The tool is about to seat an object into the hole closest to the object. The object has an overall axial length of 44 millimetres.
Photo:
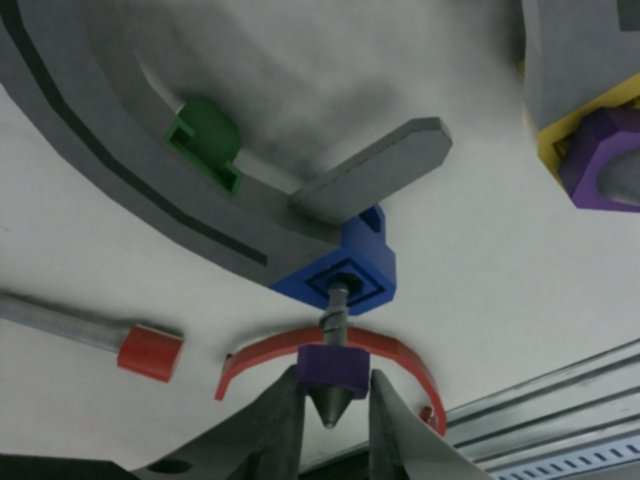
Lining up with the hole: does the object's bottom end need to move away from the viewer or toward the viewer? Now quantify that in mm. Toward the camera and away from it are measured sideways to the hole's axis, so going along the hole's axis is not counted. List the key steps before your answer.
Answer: Leading end at (338, 285), hole at (344, 286)
Gap along the axis ≈ 1.9 mm
Pushed straight in, it lands at (339, 280)
Its miss has a component of 4.8 px toward the viewer
Scale that way ≈ 1.95 px/mm
Offset = 4.8 / 1.95 = 2.5 mm
Answer: 2.5 mm away

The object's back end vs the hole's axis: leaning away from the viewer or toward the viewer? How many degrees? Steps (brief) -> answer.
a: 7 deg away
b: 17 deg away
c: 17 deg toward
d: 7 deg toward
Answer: If it were straight, the object would be seen about 50° from end-on
It's seen about 67° from end-on
Its back end leans 67 - 50 = 17° away from the viewer, so its leading end points toward the viewer
Answer: b

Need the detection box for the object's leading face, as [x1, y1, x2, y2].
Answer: [329, 281, 348, 288]

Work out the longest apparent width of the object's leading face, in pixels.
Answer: 19

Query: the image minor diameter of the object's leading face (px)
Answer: 7

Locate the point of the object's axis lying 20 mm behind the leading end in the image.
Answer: (334, 344)

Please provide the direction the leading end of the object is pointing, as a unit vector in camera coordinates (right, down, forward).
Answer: [0.08, -0.87, 0.48]

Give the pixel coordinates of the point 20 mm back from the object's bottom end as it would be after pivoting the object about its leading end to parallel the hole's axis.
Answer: (334, 336)
